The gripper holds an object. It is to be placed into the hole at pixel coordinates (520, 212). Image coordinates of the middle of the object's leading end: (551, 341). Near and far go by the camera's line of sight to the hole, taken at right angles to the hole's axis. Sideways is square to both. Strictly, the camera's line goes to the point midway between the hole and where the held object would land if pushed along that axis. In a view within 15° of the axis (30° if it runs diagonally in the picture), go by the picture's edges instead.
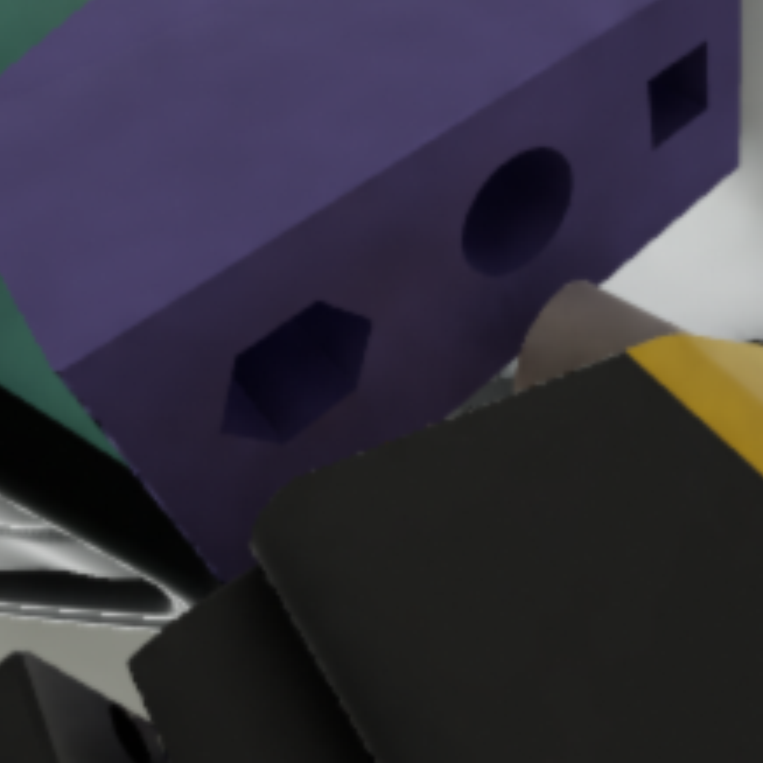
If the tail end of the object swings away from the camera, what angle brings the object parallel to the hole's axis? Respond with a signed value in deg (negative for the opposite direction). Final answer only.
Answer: -8.8
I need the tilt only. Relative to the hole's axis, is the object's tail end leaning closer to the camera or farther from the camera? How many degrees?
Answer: 8.8 degrees farther
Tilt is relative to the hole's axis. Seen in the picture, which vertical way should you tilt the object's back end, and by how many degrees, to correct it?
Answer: Down, 9.7°
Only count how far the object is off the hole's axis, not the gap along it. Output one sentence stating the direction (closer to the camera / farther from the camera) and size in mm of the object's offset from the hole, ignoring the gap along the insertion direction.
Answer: The object is 12.9 mm farther from the camera.
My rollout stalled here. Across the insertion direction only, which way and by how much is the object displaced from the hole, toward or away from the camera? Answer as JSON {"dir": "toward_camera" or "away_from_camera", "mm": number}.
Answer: {"dir": "away_from_camera", "mm": 12.9}
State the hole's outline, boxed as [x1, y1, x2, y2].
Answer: [462, 147, 572, 276]
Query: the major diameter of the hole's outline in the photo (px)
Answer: 146
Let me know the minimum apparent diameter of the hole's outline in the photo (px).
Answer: 86
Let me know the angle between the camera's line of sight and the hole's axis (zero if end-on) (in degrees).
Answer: 52.6
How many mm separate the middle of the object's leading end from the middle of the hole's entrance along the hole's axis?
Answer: 9.0 mm
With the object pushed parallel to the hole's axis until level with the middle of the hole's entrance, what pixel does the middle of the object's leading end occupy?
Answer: (511, 308)
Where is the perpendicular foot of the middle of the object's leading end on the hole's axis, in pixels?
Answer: (562, 242)
